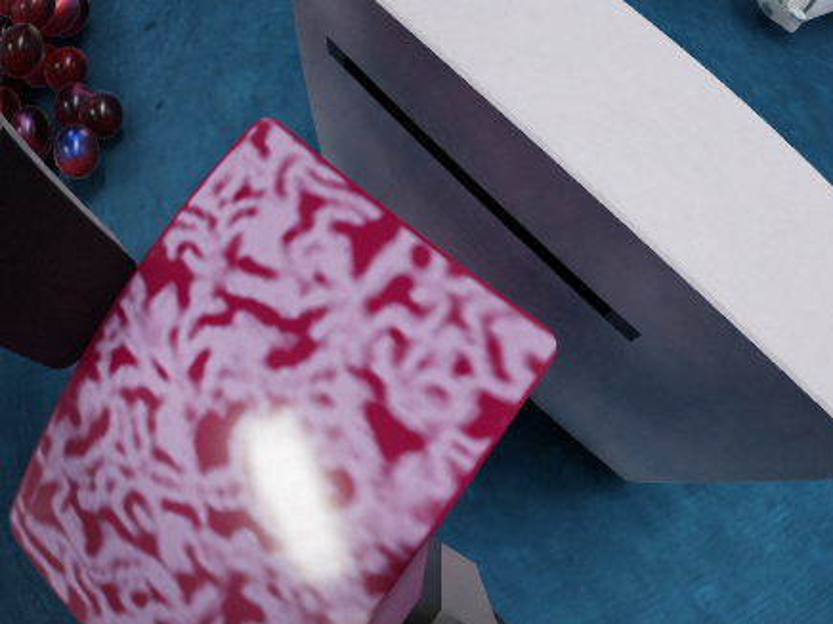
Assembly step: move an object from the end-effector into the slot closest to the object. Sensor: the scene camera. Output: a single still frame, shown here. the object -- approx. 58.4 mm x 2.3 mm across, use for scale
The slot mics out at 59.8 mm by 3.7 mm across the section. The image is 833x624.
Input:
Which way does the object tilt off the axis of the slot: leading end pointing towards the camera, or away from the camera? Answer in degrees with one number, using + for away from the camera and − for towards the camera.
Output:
-5

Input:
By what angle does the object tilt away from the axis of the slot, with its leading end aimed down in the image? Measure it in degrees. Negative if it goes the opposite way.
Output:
-10

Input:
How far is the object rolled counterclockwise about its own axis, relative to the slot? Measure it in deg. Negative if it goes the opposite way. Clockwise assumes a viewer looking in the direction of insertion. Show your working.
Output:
Across its leading end, its midline runs from (270, 115) to (561, 338)
Matched to the slot, that would run from (268, 113) to (560, 339)
So it's rolled about 1° counterclockwise
Answer: 1
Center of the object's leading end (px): (395, 217)
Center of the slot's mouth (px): (459, 174)
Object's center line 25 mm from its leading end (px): (286, 359)
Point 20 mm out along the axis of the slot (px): (356, 259)

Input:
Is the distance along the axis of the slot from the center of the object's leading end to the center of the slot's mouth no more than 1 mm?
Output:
No
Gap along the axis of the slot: 11.8 mm
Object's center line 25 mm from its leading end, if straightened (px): (261, 336)
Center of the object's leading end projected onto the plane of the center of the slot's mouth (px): (455, 169)
